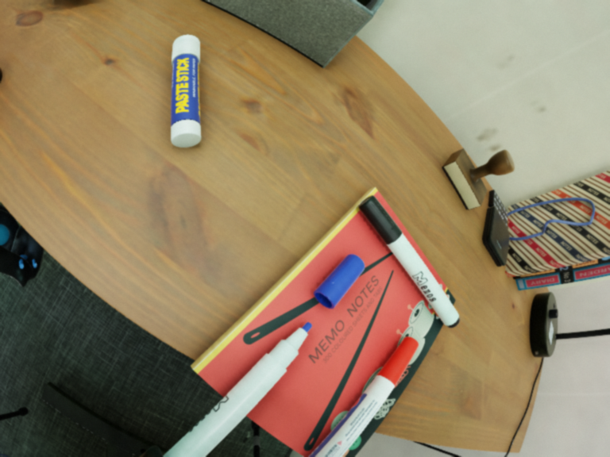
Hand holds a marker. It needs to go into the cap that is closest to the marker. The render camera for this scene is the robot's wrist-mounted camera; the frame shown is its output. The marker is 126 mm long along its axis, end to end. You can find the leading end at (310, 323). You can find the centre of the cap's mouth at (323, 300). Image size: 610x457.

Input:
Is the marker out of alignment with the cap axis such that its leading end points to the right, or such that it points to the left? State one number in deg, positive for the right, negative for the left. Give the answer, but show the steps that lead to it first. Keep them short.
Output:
Leading end at (310, 323)
50 mm back along its center line: (250, 390)
If it were straight, that would be at (248, 389)
The difference has a component of 1.5 px to the right
At about 1.93 px/mm, that's 1.5 / 1.93 = 0.8 mm
Its rear end leans asin(0.8 / 50) = 1° that way, so its leading end points to the left
So: -1
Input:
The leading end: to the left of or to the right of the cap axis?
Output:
right
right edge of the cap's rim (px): (331, 307)
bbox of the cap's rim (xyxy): [315, 292, 331, 307]
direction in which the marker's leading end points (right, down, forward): [0.62, -0.59, 0.51]
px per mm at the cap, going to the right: 1.7
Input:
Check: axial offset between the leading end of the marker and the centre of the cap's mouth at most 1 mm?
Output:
no
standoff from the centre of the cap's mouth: 15.5 mm
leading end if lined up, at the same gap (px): (306, 319)
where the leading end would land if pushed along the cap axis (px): (326, 304)
